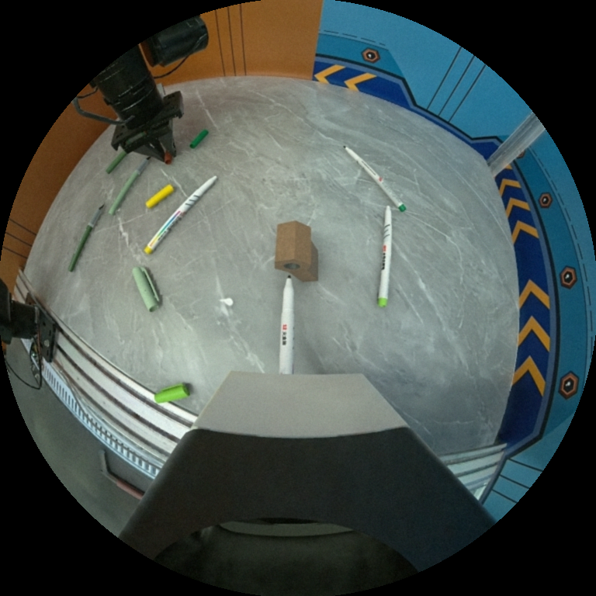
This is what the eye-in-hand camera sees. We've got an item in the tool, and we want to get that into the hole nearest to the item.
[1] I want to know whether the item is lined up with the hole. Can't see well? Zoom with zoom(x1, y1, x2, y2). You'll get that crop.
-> zoom(220, 210, 320, 310)
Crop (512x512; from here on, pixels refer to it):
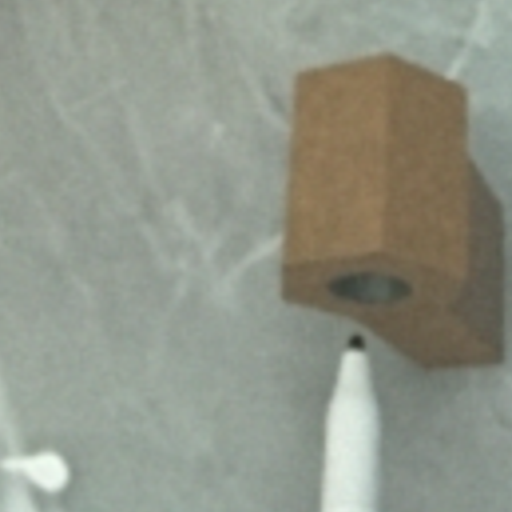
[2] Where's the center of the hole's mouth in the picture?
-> (369, 288)
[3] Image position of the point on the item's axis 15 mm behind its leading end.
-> (353, 420)
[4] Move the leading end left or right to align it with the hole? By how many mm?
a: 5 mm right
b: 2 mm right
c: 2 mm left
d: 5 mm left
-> b
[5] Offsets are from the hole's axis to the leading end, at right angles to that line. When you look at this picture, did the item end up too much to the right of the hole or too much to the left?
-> left
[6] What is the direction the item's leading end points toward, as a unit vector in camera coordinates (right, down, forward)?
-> [0.02, -0.92, 0.38]
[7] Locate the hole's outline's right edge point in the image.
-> (406, 290)
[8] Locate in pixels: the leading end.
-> (356, 334)
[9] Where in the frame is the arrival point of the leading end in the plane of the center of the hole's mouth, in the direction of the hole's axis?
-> (357, 306)
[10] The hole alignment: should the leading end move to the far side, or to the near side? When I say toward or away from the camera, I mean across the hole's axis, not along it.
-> near side
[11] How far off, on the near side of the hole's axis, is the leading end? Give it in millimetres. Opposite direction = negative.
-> -8
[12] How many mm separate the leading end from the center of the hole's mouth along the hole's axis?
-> 5 mm
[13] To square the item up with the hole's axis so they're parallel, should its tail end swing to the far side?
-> yes
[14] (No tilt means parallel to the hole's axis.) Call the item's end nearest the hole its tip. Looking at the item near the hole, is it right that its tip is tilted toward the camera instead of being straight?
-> No
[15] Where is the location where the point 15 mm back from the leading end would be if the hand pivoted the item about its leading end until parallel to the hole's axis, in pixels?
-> (353, 426)
